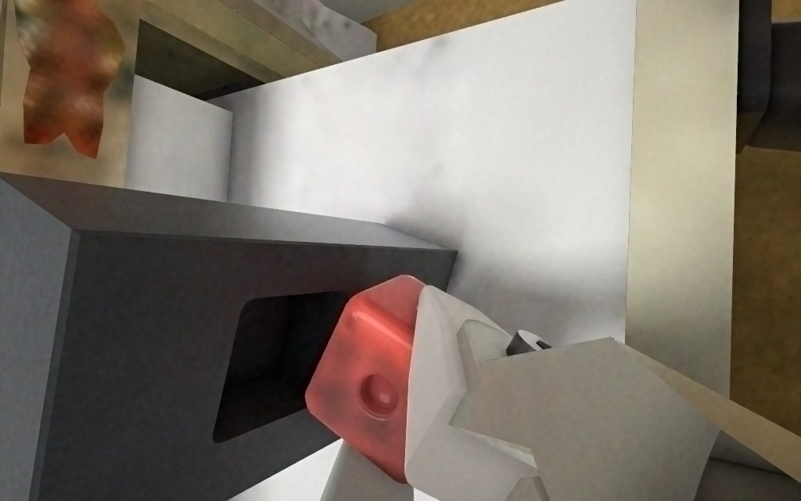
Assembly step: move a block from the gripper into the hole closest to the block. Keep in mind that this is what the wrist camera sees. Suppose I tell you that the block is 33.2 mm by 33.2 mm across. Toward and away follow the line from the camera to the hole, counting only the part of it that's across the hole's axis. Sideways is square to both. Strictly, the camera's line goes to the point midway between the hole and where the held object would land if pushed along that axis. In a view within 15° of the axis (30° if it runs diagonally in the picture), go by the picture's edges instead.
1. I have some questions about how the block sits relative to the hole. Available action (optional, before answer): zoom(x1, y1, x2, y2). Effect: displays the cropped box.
zoom(180, 121, 560, 501)
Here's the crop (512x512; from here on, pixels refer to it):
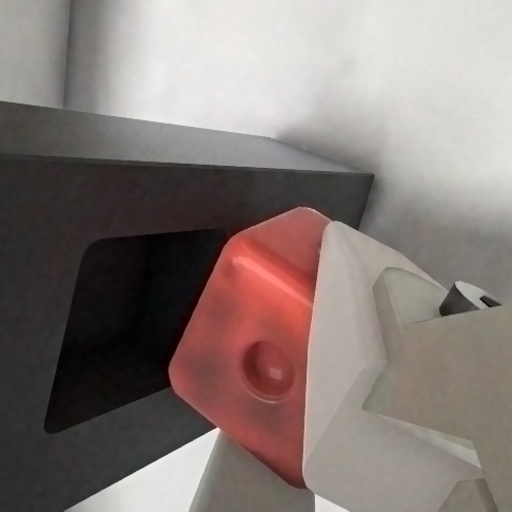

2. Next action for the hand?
Swing the block's back end 4.9 degrees toward the top of the picture and 16.5 degrees nearer to the camera, pivoting on its leading end. Roll it 3.3 degrees clockwise, as seen from its back end. Move the block 14 mm toward the bottom of the picture and 9 mm nearer to the camera. Then guide it straight in.

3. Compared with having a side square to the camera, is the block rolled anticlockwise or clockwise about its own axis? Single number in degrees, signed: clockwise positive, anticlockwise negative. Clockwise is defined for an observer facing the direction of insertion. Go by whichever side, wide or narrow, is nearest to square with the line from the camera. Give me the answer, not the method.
-30.5

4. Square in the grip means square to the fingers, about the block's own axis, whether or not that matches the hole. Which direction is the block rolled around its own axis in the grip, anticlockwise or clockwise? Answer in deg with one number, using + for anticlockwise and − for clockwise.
6.6

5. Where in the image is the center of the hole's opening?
(146, 321)

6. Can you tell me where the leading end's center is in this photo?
(236, 283)

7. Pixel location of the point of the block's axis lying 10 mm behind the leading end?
(277, 311)

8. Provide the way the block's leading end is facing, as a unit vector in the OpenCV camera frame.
[-0.82, -0.50, 0.29]

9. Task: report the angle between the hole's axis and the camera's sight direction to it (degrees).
52.2

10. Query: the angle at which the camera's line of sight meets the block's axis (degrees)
73.9

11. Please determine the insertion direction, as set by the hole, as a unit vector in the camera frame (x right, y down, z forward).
[-0.80, -0.30, 0.52]

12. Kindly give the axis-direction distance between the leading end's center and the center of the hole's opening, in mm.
6

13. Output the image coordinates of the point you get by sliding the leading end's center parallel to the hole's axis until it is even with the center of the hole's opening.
(212, 270)
